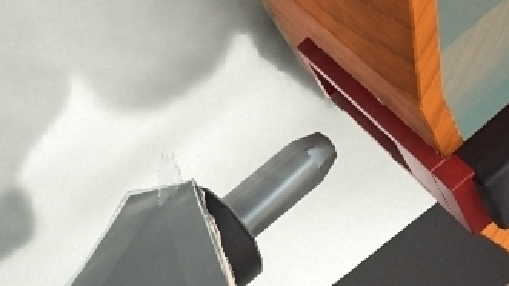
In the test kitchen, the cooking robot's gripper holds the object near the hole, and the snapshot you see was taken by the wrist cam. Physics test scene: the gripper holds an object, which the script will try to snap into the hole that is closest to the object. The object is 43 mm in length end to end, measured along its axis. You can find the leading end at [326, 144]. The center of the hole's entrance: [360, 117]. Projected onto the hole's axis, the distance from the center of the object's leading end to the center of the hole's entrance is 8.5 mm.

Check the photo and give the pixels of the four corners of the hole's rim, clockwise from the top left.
[311, 64], [393, 142], [411, 172], [330, 95]
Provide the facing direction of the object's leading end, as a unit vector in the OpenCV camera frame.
[0.76, -0.62, 0.19]
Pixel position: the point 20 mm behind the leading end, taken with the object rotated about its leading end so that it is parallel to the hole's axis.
[231, 223]
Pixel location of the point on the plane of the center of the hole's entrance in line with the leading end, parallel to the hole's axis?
[367, 109]
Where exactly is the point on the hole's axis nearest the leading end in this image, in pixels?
[322, 148]
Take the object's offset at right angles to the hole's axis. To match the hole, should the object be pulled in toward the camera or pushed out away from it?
Pushed out
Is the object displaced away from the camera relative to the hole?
No
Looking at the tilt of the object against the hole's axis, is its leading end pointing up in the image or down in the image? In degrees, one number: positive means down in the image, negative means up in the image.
0
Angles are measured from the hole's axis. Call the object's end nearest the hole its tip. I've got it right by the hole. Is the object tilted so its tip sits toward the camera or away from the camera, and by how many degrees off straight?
Tip away from the camera, 18°
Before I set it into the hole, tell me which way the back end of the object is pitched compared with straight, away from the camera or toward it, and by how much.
Toward the camera by 18°
